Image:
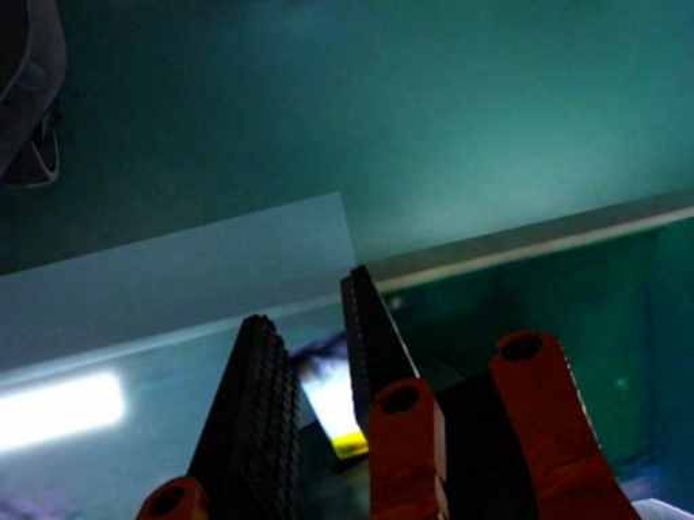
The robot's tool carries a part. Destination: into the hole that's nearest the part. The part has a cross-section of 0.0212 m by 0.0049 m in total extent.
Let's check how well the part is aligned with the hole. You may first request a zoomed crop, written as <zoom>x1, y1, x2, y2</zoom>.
<zoom>270, 300, 470, 500</zoom>
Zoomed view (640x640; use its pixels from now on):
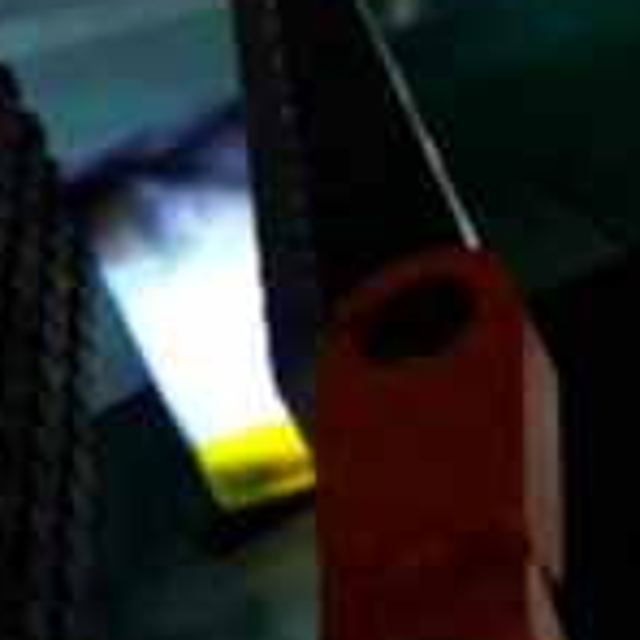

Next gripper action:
Tilt the part's tail end 4° to the near side, pivoting on its leading end. Turn it 30° counterclockwise, as seen from its tail end. Move the part 2.5 mm left and 2.0 mm to the far side. Then guide it straight in.

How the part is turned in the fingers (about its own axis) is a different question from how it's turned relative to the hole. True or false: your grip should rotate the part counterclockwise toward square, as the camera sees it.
True

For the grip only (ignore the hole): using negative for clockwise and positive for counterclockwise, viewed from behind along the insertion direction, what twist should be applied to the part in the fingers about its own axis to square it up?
14°

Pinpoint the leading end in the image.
[338, 473]

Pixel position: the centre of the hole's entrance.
[311, 487]

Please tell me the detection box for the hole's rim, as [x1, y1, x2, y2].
[191, 416, 429, 558]

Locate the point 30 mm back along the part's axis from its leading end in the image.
[181, 157]

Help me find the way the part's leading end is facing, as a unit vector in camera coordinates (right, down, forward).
[0.43, 0.89, 0.18]

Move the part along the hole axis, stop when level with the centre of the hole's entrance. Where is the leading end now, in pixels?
[343, 485]

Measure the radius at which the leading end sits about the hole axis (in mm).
3.2 mm
